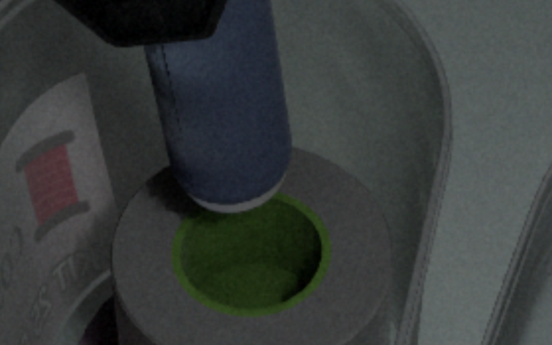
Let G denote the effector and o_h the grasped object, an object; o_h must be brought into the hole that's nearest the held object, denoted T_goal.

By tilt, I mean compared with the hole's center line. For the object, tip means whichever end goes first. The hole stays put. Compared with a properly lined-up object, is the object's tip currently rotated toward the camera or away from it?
The tip is rotated 2° away from the camera.

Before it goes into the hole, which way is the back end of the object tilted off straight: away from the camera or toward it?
The back end is tilted 2° toward the camera.

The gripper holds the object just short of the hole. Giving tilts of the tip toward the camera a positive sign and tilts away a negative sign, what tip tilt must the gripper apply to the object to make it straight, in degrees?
+2°

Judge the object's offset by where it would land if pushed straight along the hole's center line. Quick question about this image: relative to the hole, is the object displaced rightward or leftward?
It's displaced leftward.

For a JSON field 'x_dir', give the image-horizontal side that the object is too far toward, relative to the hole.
left

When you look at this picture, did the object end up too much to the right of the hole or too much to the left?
left

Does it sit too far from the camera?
Yes.

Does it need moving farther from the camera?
No.

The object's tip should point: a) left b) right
a

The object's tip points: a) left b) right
b
